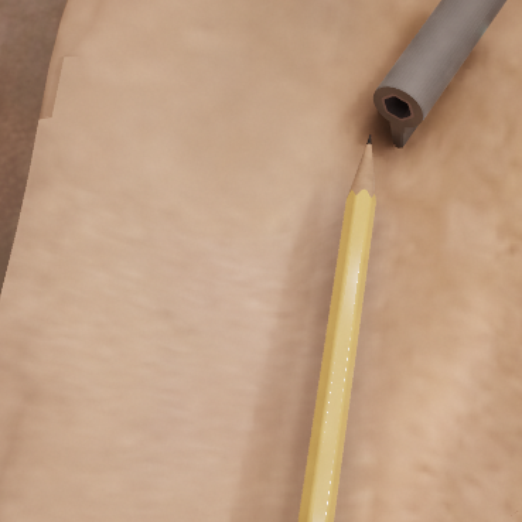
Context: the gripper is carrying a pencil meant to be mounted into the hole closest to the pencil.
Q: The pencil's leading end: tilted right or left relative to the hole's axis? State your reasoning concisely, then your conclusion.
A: Leading end at (370, 134)
50 mm back along its center line: (346, 308)
If it were straight, that would be at (265, 281)
The difference has a component of 80.3 px right
At about 4.12 px/mm, that's 80.3 / 4.12 = 19.5 mm
Its back end leans asin(19.5 / 50) = 23° that way, so its leading end points left
Answer: Left
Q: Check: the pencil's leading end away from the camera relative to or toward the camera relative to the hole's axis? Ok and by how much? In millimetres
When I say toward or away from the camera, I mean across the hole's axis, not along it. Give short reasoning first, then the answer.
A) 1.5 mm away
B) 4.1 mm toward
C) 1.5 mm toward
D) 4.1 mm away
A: Leading end at (370, 134), hole at (397, 107)
Gap along the axis ≈ 13.9 mm
Pushed straight in, it lands at (397, 96)
Its miss has a component of 9.1 px toward the camera
Scale that way ≈ 2.21 px/mm
Offset = 9.1 / 2.21 = 4.1 mm
Answer: B
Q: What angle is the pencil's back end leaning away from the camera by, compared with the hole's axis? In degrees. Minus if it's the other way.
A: -8
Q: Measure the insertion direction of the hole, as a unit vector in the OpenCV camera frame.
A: [0.58, -0.78, 0.22]
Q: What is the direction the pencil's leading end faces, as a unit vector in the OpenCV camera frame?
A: [0.21, -0.91, 0.35]
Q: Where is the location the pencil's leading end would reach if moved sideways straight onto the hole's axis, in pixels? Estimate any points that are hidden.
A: (371, 144)
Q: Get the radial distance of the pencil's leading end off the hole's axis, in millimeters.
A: 4.5 mm
